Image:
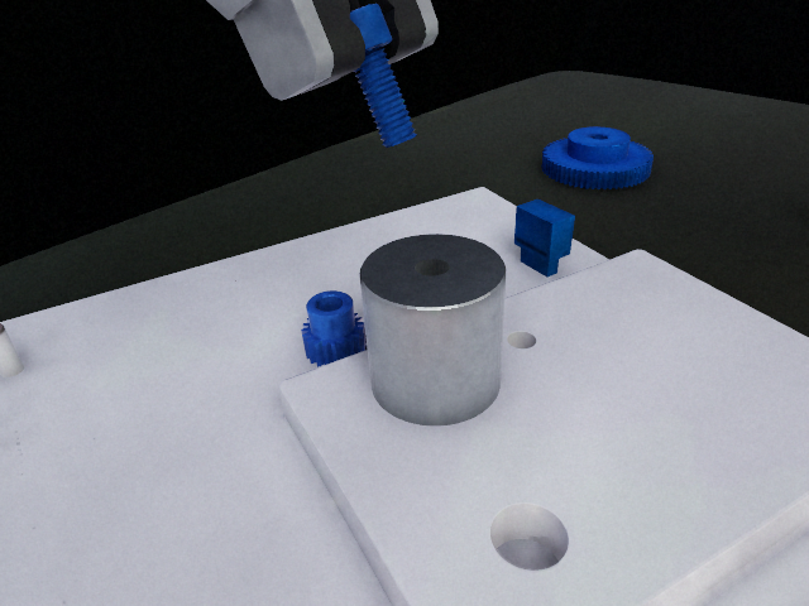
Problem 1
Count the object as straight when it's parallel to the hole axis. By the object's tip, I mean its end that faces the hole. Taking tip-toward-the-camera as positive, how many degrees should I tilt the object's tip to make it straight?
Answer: -13 degrees

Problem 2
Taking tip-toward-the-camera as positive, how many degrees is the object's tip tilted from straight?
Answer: 13 degrees

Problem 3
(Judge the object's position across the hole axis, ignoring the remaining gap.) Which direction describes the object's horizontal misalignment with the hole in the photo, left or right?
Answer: Left

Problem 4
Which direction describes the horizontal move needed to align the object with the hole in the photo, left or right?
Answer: Right

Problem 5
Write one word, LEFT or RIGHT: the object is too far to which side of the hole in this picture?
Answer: LEFT

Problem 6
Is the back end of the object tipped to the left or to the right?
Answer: left

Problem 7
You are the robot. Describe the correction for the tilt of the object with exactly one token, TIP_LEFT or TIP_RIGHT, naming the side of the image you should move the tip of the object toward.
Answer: TIP_LEFT

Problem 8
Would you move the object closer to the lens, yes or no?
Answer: No

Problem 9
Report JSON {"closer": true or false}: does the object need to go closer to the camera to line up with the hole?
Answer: {"closer": false}
